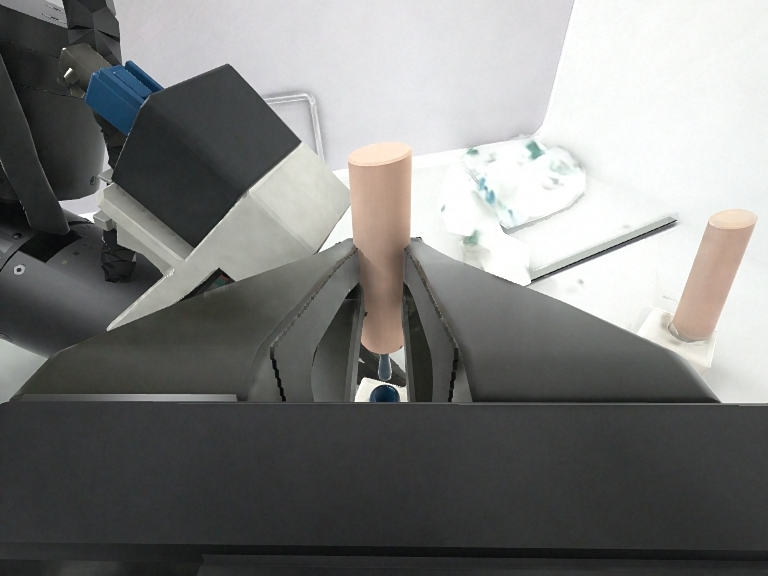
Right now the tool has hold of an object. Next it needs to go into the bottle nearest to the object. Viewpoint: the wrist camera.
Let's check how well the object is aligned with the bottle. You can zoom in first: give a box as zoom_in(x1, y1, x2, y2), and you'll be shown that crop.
zoom_in(320, 340, 420, 440)
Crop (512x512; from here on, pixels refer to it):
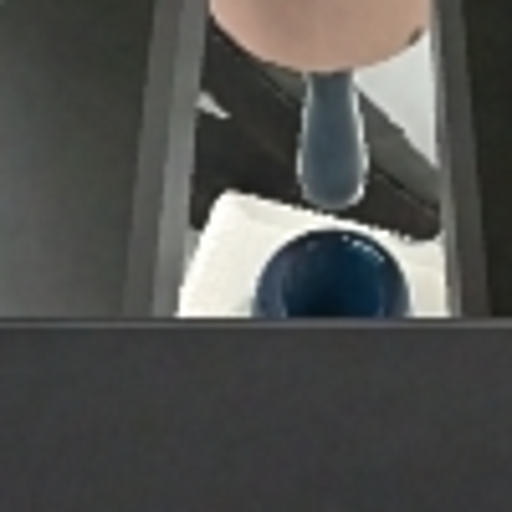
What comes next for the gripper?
Shift the object 1.7 mm closer to the camera. Then guide it straight in.
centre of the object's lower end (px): (332, 192)
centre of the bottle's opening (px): (332, 288)
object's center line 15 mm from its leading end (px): (330, 67)
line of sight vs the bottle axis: 31°
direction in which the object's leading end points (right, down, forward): [0.01, 0.71, 0.70]
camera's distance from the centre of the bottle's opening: 14.8 cm
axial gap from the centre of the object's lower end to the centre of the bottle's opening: 9.8 mm
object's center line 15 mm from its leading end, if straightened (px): (330, 62)
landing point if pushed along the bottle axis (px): (334, 267)
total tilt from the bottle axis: 2°
